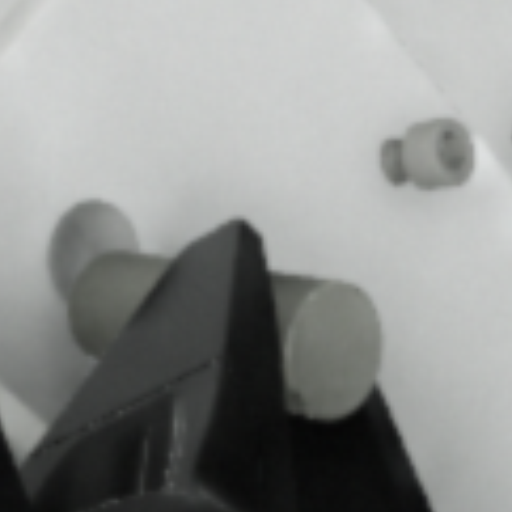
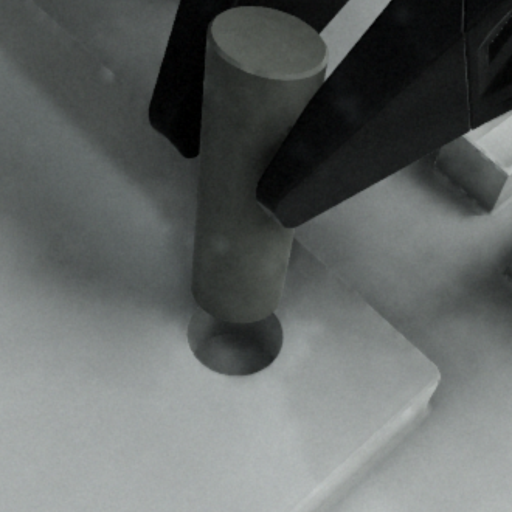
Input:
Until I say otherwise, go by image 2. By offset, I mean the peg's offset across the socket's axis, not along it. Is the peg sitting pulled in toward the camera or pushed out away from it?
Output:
Pushed out away from the camera, 7.5 mm.
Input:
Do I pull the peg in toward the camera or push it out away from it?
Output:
Pull it in toward the camera, 7.5 mm.
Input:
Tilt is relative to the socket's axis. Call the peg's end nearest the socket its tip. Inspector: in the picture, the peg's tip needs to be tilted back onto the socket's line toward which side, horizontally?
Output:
Right
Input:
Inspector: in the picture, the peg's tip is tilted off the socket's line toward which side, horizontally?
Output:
Left
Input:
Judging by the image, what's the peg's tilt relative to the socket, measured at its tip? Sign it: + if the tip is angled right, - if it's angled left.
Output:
-2.9°
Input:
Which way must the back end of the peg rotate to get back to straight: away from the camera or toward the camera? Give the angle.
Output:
Toward the camera, 8.4°
